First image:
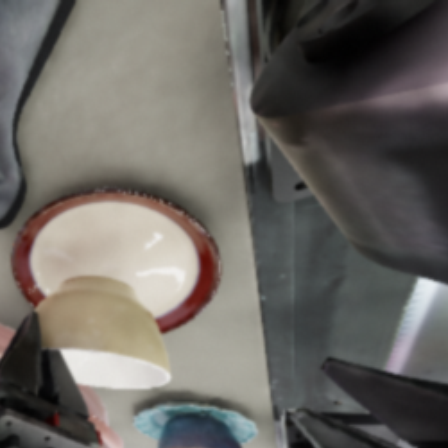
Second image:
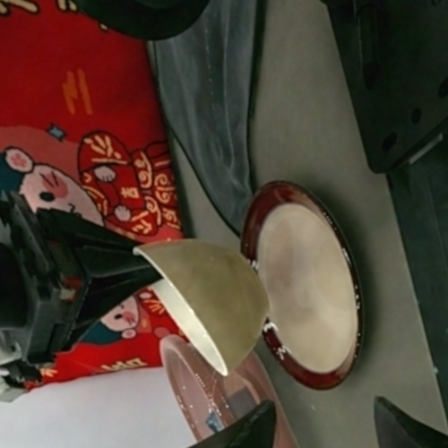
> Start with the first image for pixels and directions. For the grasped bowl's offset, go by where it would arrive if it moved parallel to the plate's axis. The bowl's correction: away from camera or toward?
Away from the camera.
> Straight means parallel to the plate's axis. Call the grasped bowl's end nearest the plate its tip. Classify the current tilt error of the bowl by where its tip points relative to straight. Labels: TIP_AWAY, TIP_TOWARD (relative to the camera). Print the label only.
TIP_TOWARD
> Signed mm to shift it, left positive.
-10.1 mm
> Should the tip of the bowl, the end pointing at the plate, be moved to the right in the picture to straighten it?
Yes
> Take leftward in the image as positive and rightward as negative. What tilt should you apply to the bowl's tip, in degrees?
-2°
